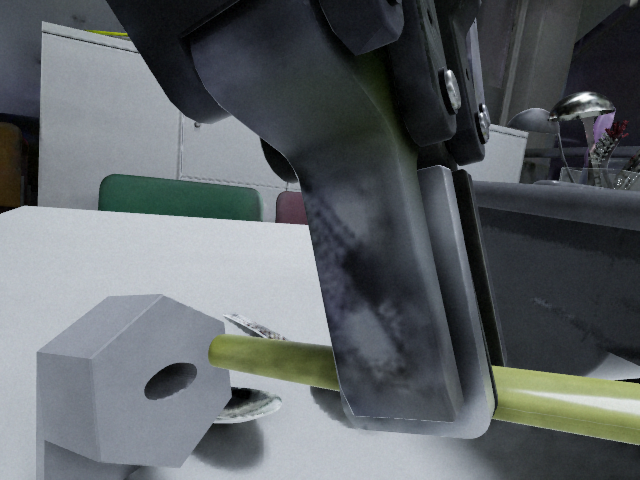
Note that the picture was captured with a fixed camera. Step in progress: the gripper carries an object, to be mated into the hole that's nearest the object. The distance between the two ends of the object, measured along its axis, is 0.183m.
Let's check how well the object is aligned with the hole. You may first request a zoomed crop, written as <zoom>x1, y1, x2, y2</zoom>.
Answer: <zoom>100, 200, 340, 440</zoom>
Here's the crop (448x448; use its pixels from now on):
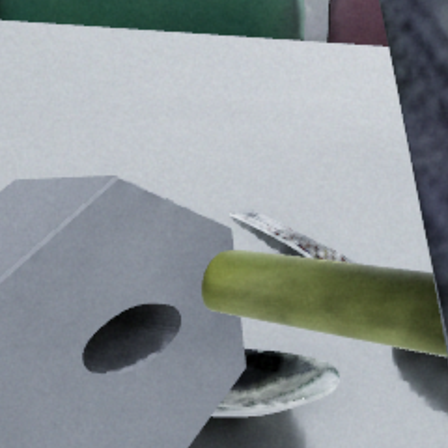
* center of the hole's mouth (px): (134, 337)
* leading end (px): (223, 278)
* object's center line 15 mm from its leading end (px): (323, 293)
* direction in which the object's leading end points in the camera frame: [-0.87, 0.02, 0.50]
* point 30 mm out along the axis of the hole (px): (295, 362)
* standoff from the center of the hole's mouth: 20 mm
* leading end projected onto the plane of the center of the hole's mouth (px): (123, 270)

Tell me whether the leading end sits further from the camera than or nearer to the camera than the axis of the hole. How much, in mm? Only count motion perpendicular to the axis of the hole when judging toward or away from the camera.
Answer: 4 mm nearer

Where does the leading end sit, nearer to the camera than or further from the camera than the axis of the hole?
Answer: nearer

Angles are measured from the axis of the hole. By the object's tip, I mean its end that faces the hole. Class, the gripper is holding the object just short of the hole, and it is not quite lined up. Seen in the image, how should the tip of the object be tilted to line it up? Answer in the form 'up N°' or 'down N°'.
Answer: down 3°

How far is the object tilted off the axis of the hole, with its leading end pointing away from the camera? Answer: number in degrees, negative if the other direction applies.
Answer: -6
